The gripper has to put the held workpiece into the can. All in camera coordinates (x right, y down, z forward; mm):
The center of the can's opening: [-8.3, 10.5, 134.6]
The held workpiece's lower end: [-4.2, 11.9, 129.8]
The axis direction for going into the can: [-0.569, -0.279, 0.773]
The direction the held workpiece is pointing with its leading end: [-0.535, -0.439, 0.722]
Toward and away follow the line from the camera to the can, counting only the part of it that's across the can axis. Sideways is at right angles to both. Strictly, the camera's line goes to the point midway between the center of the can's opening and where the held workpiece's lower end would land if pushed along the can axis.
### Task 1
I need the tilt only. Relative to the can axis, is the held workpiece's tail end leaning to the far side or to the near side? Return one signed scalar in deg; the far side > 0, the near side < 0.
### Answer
+5

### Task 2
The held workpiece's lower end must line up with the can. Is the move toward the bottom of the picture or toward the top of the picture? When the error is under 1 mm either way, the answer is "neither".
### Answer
neither

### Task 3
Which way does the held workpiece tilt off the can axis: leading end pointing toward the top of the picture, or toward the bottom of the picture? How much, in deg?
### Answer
up, 9°
